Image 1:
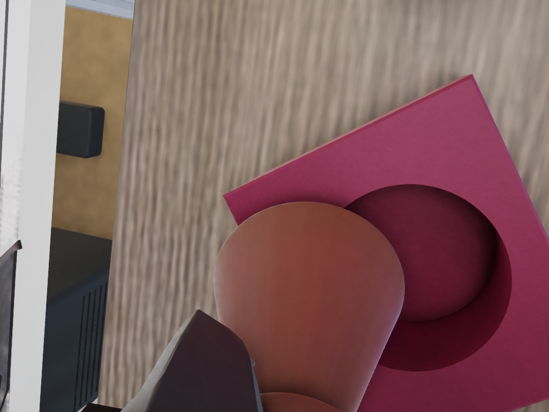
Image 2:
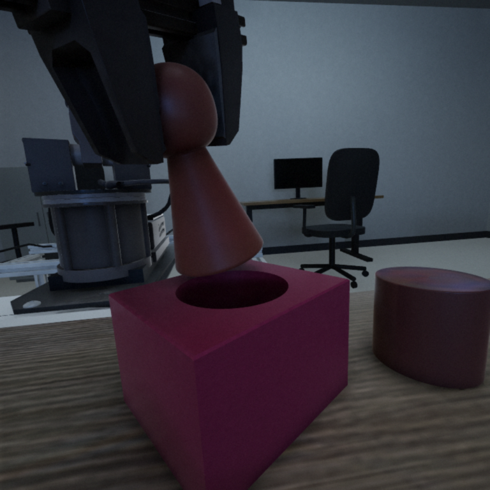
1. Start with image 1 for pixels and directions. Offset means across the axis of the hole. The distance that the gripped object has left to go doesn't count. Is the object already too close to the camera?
No
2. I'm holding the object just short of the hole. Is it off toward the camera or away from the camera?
It's off away from the camera.
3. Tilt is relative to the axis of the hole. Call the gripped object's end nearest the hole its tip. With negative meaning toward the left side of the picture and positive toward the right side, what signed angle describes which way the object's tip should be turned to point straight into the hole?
+11°
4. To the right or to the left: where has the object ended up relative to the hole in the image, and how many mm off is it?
To the left, 19.3 mm
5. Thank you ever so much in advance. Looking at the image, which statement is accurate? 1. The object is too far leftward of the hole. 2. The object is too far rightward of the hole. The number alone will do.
1
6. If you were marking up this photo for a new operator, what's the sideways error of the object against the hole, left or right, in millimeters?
Left, 19.3 mm
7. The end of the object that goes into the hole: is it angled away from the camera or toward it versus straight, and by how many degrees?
Toward the camera, 12°
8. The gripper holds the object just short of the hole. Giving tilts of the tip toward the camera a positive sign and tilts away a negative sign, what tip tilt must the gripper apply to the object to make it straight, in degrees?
-12°
